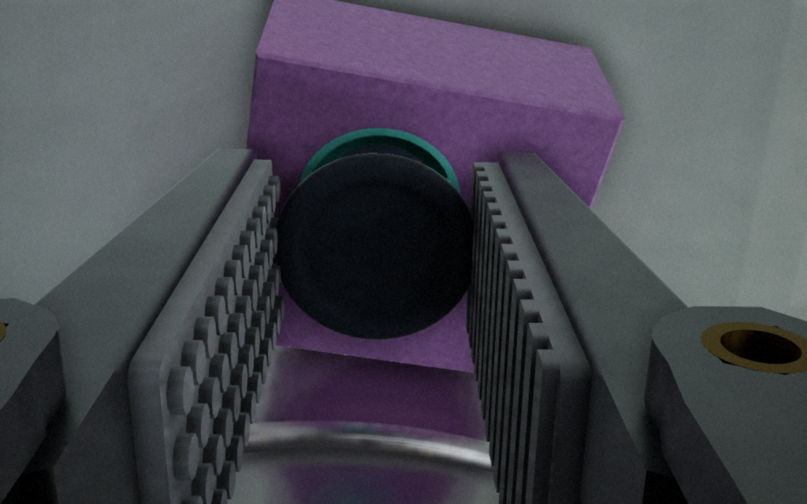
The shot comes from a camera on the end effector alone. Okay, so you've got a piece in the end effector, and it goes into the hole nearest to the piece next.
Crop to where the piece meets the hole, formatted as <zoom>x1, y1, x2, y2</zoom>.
<zoom>240, 70, 490, 320</zoom>
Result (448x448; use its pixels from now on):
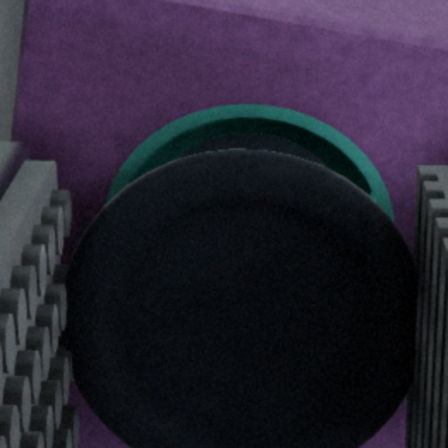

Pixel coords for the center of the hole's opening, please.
[249, 235]

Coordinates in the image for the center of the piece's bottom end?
[248, 230]

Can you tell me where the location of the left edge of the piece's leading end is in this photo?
[142, 227]

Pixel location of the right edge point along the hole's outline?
[380, 239]

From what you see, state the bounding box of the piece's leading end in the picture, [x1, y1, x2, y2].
[142, 130, 355, 325]

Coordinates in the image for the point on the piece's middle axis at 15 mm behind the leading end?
[243, 318]

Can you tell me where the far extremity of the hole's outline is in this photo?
[246, 343]

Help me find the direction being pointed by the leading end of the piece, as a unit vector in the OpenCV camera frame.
[0.00, -0.45, 0.89]

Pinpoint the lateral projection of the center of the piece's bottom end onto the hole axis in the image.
[248, 248]

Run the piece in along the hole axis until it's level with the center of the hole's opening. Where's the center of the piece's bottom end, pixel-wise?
[249, 217]

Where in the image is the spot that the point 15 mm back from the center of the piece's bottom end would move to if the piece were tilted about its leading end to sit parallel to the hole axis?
[245, 343]

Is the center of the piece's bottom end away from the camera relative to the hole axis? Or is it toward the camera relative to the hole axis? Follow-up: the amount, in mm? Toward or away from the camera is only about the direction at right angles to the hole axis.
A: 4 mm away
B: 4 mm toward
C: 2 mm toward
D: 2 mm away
C

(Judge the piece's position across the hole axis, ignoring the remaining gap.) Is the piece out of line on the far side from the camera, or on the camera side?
On the camera side, 2 mm.

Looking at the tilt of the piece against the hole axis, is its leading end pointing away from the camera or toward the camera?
Away

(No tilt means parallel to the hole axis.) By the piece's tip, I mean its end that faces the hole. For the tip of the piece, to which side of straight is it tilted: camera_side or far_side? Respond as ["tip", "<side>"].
["tip", "far_side"]

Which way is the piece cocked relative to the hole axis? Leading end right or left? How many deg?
Right, 1°
